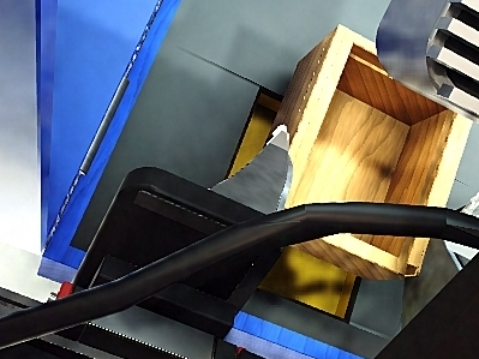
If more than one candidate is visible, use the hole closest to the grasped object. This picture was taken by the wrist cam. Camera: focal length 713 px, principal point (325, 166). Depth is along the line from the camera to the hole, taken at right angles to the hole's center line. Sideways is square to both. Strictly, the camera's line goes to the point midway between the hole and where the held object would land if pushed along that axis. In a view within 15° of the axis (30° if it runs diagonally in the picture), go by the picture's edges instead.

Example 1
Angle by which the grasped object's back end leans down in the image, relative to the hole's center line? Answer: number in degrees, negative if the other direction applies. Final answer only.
+3.0
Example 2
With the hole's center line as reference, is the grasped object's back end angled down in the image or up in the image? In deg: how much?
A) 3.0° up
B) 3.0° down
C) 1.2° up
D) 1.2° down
B
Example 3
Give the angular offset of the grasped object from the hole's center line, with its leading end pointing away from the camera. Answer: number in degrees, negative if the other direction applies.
+4.3
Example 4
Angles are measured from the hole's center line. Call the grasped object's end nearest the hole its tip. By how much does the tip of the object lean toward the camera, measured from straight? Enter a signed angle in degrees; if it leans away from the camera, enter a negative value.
-4.3°
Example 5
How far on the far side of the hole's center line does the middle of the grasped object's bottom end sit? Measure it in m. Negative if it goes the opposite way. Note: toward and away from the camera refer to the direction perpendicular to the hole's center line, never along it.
+0.013
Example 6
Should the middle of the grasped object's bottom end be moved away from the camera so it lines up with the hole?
No
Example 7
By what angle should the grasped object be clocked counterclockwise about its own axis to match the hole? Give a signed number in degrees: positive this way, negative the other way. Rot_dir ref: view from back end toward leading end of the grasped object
+1.0
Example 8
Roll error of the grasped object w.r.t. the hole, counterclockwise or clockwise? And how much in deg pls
Clockwise, 1.0°
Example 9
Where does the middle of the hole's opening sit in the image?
(303, 202)
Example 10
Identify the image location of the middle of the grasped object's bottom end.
(333, 170)
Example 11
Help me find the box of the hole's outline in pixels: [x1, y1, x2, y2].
[194, 87, 397, 322]
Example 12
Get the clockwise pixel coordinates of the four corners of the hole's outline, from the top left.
(261, 87), (397, 152), (348, 322), (194, 261)
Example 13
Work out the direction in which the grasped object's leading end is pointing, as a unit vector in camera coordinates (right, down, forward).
[-0.36, 0.16, 0.92]
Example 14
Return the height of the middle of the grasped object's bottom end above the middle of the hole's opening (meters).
0.003 m
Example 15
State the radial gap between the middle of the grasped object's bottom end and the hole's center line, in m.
0.013 m
